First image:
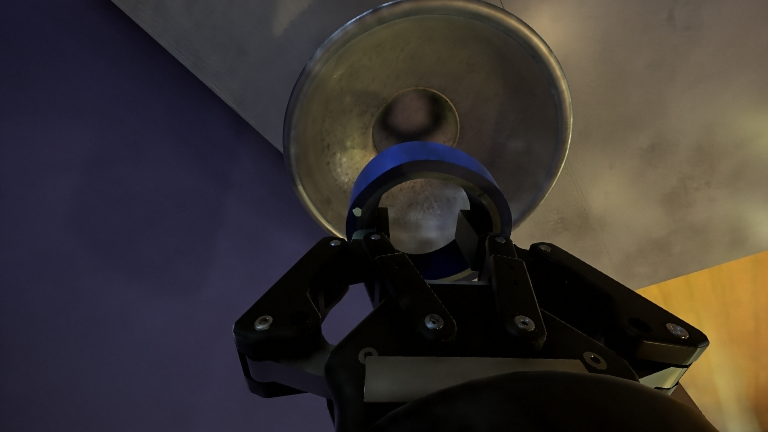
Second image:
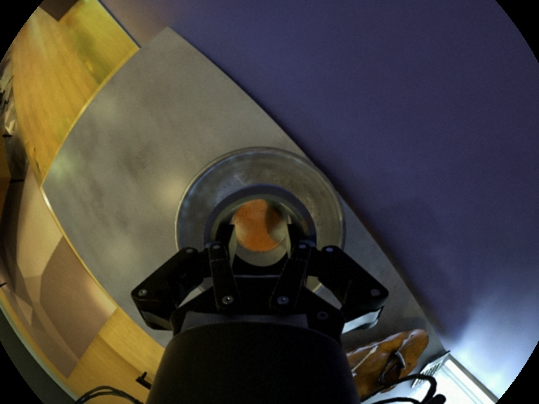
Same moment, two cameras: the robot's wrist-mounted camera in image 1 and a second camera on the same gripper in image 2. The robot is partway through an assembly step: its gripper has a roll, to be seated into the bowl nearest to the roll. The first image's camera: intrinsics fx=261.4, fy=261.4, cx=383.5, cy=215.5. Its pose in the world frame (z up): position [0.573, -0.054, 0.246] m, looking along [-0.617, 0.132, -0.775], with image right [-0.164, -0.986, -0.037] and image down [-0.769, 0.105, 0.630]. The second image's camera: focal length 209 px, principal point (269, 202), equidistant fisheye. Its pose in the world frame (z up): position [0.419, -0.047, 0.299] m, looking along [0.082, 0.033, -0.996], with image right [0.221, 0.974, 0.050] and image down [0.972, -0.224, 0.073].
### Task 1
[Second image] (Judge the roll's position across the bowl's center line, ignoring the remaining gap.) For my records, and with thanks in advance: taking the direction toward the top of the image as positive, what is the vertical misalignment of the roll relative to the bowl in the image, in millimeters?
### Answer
+10.2 mm

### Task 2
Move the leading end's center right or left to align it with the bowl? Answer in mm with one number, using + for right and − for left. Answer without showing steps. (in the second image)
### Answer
0.3

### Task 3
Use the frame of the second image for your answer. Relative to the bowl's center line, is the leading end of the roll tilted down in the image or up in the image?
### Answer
up

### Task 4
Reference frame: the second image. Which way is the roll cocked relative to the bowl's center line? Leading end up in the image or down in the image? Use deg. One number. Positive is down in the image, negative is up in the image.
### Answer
-5
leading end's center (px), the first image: (422, 213)
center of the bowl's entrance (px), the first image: (420, 173)
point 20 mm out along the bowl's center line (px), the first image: (422, 188)
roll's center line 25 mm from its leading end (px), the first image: (424, 236)
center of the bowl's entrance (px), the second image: (261, 238)
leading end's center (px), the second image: (260, 236)
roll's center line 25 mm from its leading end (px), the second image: (262, 245)
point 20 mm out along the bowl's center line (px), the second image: (261, 242)
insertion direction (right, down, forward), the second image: [-0.05, -0.07, 1.00]
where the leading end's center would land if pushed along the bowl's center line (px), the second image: (260, 228)
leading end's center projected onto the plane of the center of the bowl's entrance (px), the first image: (418, 185)
